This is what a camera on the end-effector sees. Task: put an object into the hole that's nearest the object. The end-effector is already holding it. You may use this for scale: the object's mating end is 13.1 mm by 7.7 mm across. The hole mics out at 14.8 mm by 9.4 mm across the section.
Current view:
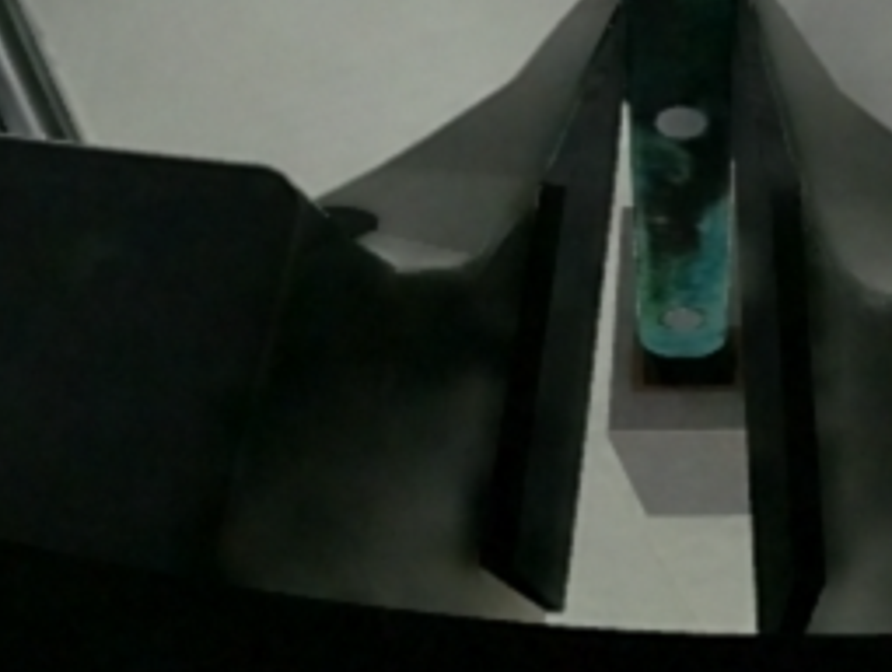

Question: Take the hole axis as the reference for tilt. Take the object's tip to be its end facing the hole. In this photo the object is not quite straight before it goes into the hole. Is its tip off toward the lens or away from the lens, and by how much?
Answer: Toward the lens, 2°
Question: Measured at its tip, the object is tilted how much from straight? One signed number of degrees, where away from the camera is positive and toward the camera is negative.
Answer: -2°
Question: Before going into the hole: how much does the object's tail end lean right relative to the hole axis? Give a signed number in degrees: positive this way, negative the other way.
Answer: +7
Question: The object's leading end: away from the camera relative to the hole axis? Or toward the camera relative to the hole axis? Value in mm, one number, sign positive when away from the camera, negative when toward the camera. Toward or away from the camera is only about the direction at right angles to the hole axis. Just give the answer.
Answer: +1.2
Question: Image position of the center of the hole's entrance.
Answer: (689, 359)
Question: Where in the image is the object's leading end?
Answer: (682, 338)
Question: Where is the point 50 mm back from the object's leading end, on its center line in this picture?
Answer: (682, 144)
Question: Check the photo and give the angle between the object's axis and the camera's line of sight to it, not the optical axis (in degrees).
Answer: 29°
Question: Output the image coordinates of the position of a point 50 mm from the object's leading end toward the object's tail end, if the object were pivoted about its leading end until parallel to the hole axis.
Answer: (634, 165)
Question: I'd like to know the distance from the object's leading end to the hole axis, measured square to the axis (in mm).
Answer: 1.2 mm
